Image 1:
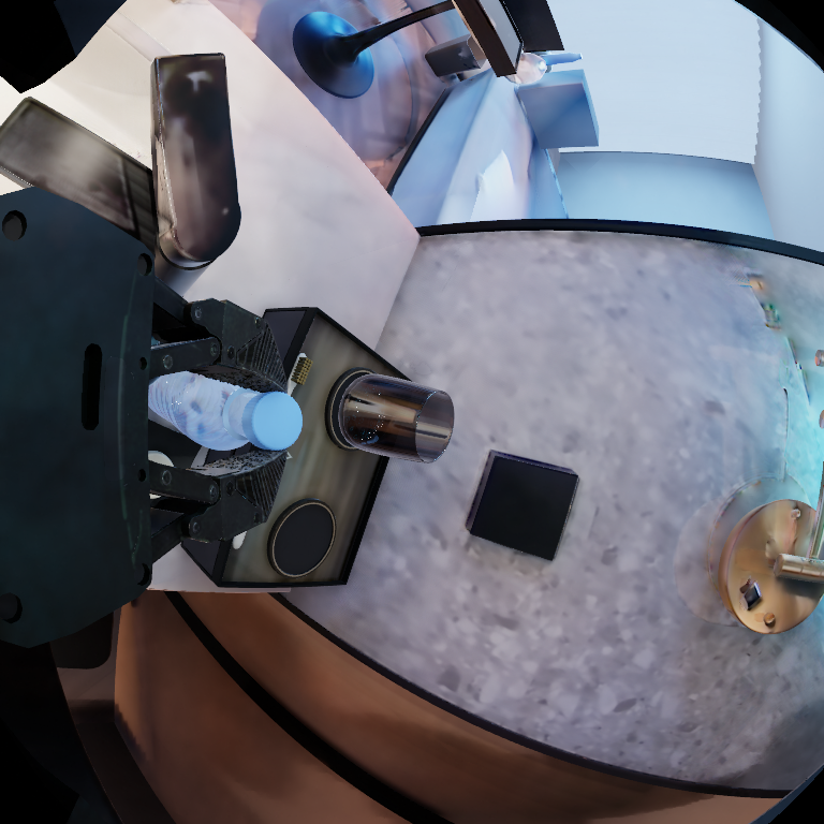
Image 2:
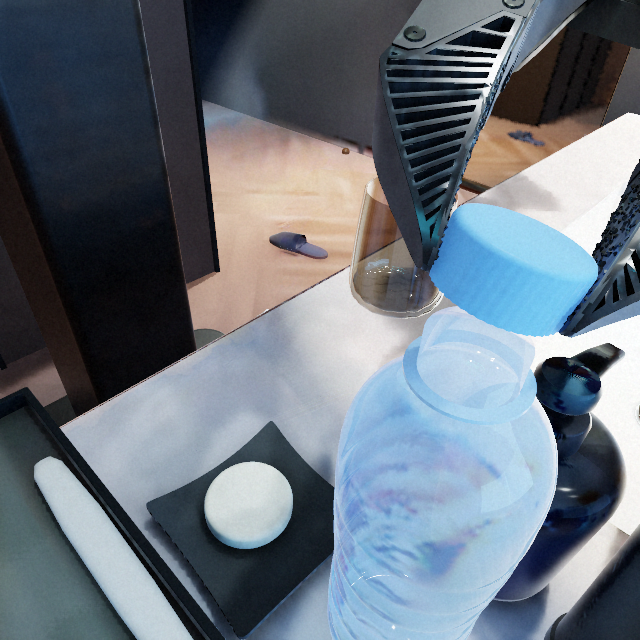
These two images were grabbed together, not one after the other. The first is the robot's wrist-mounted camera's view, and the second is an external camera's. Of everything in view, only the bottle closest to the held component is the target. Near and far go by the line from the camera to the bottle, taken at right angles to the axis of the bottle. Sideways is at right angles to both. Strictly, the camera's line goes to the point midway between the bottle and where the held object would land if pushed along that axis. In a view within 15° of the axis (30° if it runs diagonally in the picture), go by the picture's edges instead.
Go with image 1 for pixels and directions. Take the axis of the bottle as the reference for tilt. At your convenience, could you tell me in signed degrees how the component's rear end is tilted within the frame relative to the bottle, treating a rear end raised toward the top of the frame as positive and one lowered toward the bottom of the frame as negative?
+8°
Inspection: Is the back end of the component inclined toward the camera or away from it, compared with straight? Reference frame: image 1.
The back end is inclined 11° toward the camera.
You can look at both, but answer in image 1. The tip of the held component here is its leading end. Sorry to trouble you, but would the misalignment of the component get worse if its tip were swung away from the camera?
Yes
